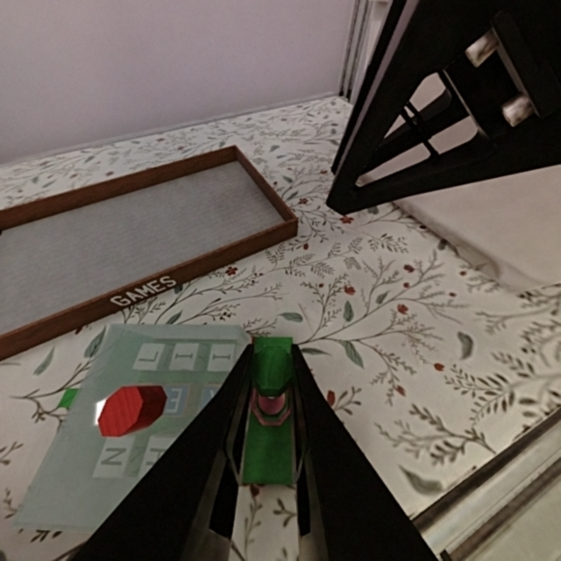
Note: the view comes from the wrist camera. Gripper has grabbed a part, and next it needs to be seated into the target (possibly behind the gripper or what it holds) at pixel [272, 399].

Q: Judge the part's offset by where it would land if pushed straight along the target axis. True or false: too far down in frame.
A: True
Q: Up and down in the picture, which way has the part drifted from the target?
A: Down
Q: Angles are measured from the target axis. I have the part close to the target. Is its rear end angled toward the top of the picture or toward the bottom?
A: Top
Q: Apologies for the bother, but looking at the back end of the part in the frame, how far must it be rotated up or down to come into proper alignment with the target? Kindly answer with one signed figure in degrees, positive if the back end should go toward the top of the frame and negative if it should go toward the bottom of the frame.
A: -20°
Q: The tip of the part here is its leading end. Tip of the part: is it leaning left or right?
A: Left.
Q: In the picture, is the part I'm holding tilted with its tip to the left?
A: Yes
